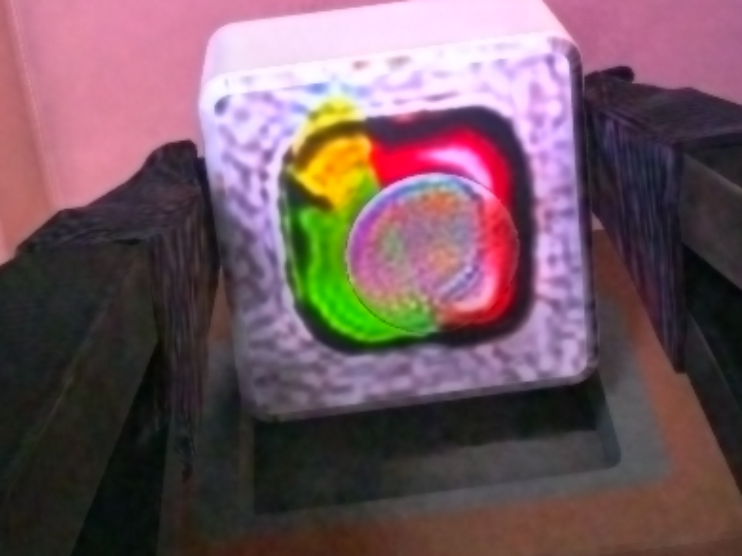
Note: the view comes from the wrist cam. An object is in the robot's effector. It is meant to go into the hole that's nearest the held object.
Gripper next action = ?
Tilt the object's tail end 16° toward the viewer, pivoting on its leading end. Move the object 3.5 mm toward the viewer. Then guide it straight in.
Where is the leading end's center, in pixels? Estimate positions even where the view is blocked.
[416, 362]
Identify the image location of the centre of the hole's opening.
[421, 408]
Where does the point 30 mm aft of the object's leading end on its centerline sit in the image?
[389, 101]
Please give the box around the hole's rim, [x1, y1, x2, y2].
[238, 312, 625, 517]
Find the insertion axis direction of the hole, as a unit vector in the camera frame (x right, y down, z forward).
[0.09, 0.85, 0.51]
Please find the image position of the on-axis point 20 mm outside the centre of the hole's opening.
[405, 264]
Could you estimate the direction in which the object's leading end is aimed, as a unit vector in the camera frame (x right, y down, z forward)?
[0.10, 0.96, 0.26]
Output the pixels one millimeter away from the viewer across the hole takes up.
6.7
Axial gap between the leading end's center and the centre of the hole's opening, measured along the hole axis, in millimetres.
3.4 mm
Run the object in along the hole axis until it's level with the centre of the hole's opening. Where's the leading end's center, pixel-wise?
[419, 385]
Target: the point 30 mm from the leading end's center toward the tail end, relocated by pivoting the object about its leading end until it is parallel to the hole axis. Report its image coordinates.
[391, 137]
